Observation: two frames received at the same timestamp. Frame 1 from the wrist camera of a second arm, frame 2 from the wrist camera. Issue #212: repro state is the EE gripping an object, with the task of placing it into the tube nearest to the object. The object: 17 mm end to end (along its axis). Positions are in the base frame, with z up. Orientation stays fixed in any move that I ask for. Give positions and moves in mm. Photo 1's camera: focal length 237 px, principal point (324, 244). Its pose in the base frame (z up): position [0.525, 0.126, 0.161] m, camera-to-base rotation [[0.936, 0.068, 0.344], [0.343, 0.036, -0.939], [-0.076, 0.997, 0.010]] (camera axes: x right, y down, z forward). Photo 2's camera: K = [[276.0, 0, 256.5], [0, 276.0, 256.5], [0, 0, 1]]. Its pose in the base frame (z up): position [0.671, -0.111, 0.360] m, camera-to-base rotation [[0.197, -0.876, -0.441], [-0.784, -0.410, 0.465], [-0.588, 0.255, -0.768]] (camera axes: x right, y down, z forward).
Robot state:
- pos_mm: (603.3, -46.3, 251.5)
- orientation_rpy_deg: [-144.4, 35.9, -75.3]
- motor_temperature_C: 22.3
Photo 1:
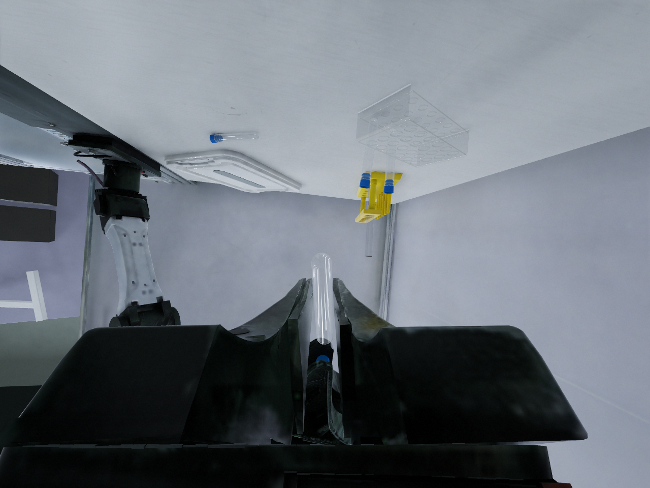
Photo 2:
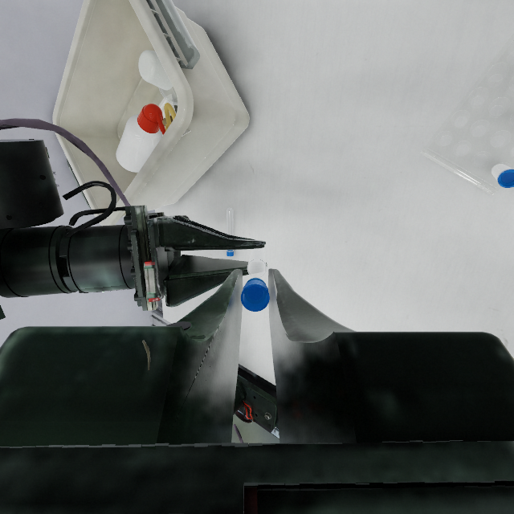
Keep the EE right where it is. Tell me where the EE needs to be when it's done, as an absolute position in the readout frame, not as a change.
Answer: (603.3, -46.3, 251.5)
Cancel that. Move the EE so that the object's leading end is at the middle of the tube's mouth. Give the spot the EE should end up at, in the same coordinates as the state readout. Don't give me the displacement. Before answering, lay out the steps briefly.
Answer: Now at (603.3, -46.3, 251.5)
Move by (-7.0, 17.9, -27.2)
x: 603.3 - 7.0 = 596.3
y: -46.3 + 17.9 = -28.4
z: 251.5 - 27.2 = 224.3
Answer: (596.3, -28.4, 224.3)
